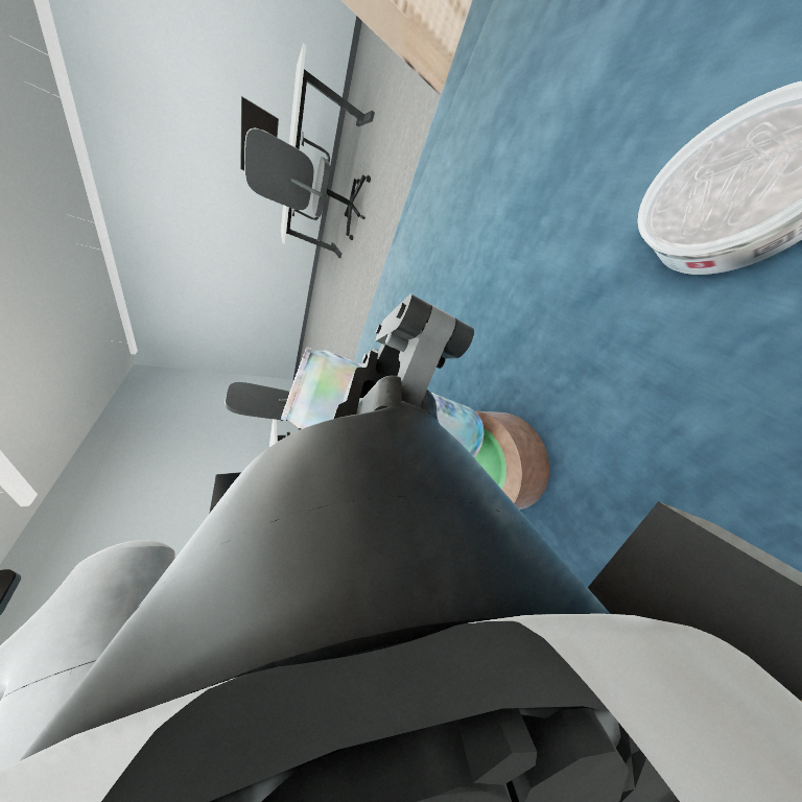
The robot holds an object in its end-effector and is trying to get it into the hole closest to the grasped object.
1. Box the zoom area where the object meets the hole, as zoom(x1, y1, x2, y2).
zoom(240, 320, 580, 660)
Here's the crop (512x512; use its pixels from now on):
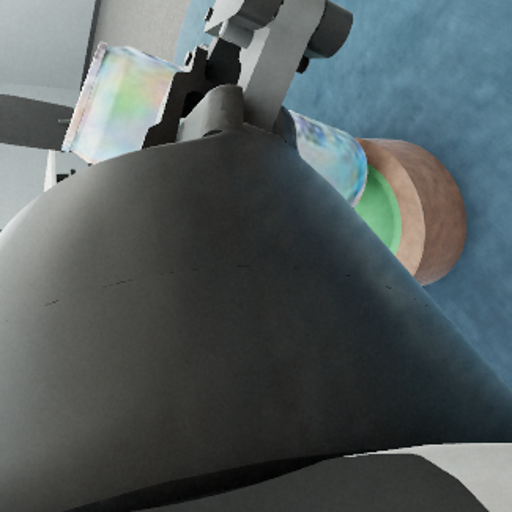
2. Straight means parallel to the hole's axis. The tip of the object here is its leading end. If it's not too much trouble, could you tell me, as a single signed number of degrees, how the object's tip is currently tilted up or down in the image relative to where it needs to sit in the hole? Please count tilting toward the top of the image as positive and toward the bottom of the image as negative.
-16°
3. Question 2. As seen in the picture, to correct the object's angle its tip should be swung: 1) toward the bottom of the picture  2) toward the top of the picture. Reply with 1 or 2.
2
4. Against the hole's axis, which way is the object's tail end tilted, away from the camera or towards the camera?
away
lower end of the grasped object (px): (335, 177)
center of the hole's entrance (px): (349, 214)
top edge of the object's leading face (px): (338, 137)
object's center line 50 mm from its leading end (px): (267, 155)
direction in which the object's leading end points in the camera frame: [0.86, 0.31, 0.40]
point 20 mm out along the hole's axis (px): (325, 217)
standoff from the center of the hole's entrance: 8.3 mm
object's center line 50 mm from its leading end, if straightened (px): (269, 179)
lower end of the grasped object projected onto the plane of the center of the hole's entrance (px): (345, 177)
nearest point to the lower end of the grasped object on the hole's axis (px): (339, 216)
